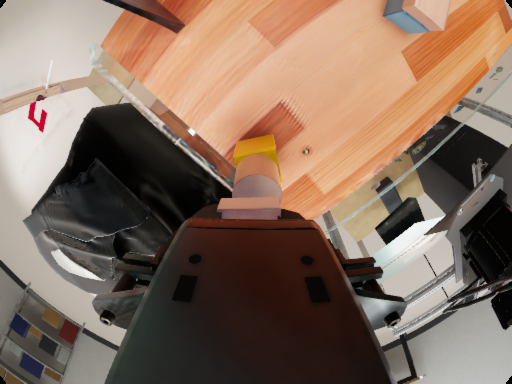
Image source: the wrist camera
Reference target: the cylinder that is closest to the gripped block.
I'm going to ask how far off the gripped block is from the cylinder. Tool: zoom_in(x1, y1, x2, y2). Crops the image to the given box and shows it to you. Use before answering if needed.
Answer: zoom_in(190, 150, 320, 280)
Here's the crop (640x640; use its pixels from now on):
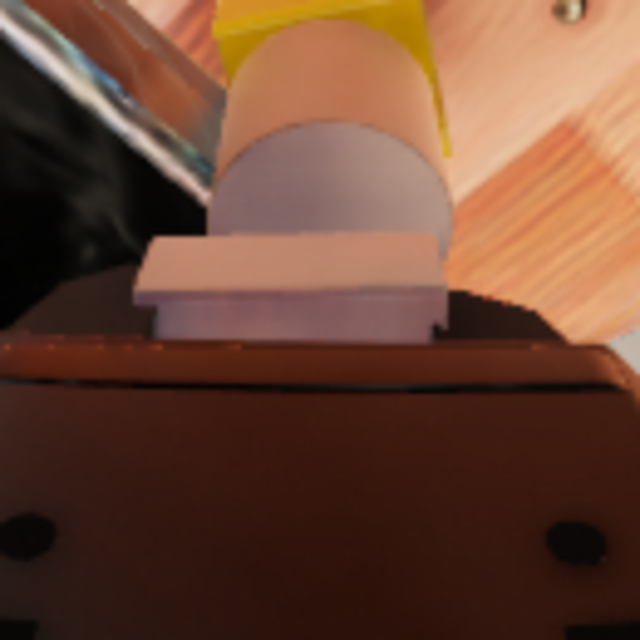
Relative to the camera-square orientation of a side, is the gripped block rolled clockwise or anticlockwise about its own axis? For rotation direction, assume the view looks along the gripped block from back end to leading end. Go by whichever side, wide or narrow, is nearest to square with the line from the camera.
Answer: anticlockwise
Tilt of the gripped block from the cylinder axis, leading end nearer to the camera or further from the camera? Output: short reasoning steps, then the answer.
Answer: Leading end at (296, 356)
10 mm back along its center line: (294, 401)
If it were straight, that would be at (293, 418)
The difference has a component of 15.7 px nearer to the camera
At about 7.13 px/mm, that's 15.7 / 7.13 = 2.2 mm
Its back end leans asin(2.2 / 10) = 13° that way, so its leading end points further from the camera
Answer: further
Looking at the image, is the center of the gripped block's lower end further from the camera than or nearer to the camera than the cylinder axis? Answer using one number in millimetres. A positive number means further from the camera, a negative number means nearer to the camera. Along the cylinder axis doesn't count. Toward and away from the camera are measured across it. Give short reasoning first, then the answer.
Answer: Leading end at (296, 356), cylinder at (330, 231)
Gap along the axis ≈ 13.6 mm
Pushed straight on, it lands at (299, 283)
Its miss has a component of 53.2 px further from the camera
Scale that way ≈ 6.95 px/mm
Offset = 53.2 / 6.95 = 7.7 mm
Answer: 7.7
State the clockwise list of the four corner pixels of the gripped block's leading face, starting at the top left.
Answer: (151, 233), (434, 228), (428, 465), (172, 468)
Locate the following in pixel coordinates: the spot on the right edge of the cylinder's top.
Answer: (455, 234)
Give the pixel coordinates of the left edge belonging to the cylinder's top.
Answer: (204, 227)
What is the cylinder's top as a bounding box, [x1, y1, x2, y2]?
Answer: [205, 120, 453, 328]
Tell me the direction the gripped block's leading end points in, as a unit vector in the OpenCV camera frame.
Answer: [-0.01, -0.33, 0.94]
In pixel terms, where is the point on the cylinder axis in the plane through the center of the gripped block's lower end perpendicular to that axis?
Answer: (329, 301)
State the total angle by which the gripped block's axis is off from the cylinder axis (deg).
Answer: 13°
